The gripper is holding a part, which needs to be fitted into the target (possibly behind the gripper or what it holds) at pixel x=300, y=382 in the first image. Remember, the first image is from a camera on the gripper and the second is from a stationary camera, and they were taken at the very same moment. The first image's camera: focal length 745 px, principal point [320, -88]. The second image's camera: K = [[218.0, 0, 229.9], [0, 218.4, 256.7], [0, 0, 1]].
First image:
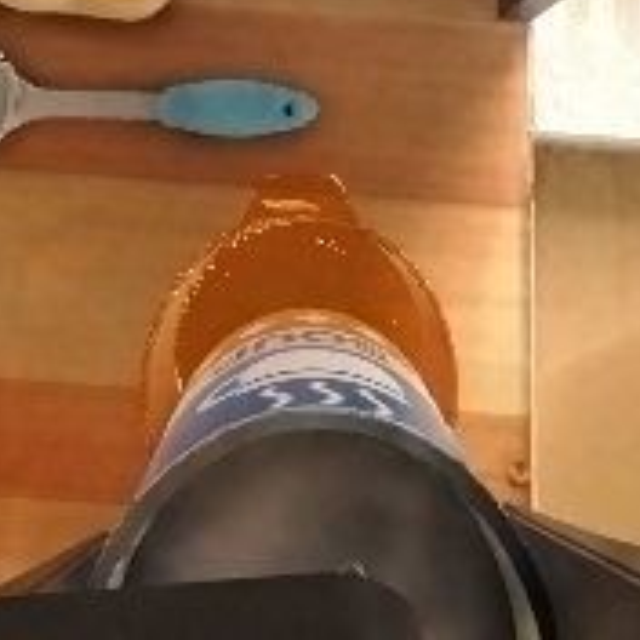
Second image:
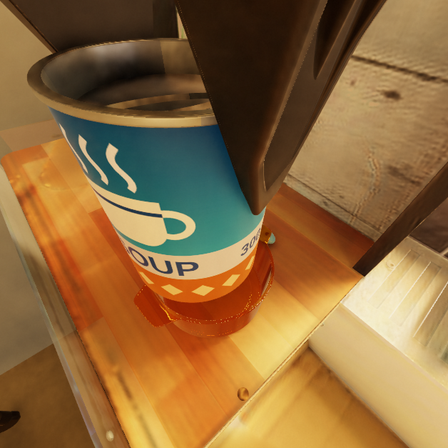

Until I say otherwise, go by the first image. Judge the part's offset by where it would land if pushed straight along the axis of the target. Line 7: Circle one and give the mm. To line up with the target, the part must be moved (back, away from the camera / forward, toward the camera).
Forward, toward the camera, 10.6 mm
